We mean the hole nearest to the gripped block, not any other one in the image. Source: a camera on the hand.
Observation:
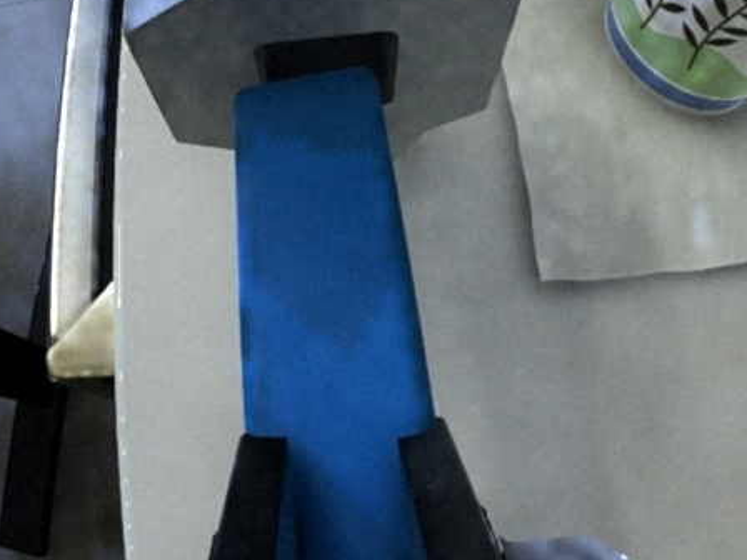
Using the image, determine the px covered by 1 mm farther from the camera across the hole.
2.9

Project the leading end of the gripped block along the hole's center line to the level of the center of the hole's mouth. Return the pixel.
(309, 77)

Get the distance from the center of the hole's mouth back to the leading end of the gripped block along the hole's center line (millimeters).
8 mm

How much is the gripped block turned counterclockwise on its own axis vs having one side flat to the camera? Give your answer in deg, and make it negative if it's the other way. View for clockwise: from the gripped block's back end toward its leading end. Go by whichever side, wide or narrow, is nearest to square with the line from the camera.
5

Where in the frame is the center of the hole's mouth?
(328, 76)

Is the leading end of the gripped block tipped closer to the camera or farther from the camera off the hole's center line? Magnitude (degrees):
farther, 10°

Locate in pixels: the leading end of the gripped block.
(313, 115)

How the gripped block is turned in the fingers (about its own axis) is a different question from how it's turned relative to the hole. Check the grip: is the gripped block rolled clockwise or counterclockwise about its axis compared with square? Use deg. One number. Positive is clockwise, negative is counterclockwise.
-5

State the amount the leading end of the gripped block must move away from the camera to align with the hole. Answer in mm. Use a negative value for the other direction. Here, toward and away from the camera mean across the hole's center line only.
0

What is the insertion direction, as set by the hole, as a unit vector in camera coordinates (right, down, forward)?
[-0.10, -0.90, 0.42]

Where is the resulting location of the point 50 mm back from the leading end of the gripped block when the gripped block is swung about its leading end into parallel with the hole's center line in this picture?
(343, 403)

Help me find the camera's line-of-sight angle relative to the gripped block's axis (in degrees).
51°

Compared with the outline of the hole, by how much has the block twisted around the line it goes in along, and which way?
Anticlockwise, 5°.

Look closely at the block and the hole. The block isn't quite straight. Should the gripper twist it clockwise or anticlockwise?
clockwise

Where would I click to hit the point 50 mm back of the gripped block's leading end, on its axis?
(342, 393)
